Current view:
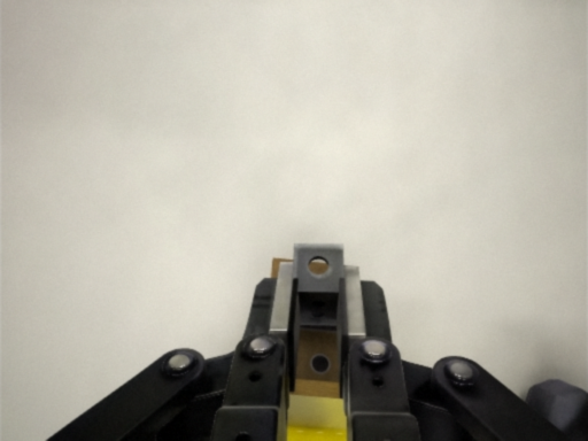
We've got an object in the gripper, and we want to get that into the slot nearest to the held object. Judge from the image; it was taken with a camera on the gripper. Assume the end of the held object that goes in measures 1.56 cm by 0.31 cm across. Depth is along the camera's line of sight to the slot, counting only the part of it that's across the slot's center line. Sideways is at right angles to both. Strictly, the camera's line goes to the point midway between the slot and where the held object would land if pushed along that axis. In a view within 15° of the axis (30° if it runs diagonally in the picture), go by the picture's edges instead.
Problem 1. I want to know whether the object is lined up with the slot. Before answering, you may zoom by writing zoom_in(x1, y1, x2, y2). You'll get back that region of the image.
zoom_in(250, 240, 380, 370)
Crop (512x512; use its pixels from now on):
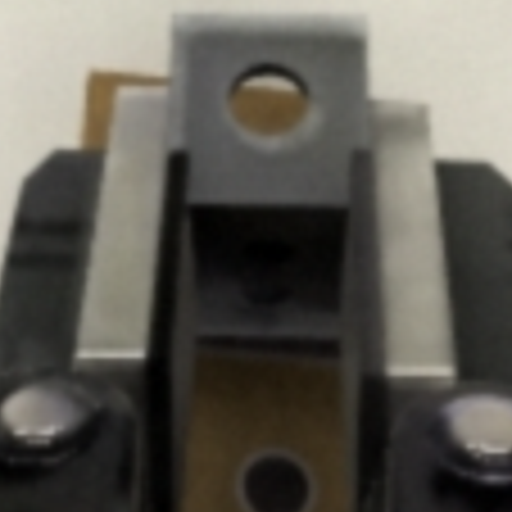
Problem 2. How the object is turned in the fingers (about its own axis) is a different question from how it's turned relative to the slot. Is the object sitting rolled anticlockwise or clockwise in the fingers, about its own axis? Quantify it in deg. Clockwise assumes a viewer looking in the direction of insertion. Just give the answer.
0°
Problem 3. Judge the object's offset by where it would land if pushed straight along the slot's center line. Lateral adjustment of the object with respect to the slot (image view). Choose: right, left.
Right
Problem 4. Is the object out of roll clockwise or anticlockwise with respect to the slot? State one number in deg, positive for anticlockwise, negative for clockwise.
1
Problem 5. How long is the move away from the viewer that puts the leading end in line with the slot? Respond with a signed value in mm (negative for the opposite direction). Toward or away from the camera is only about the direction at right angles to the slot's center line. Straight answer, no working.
1
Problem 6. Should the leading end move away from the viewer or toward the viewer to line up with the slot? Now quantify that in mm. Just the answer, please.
1 mm away
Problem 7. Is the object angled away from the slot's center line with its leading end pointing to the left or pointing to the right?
right
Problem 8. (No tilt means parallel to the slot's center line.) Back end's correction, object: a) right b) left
a
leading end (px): x=267, y=320
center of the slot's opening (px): x=280, y=324
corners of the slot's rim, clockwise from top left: x=181, y=284, x=381, y=304, x=381, y=363, x=178, y=344
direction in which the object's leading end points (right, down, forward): [0.04, 0.55, 0.83]
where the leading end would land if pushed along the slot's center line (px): x=263, y=330
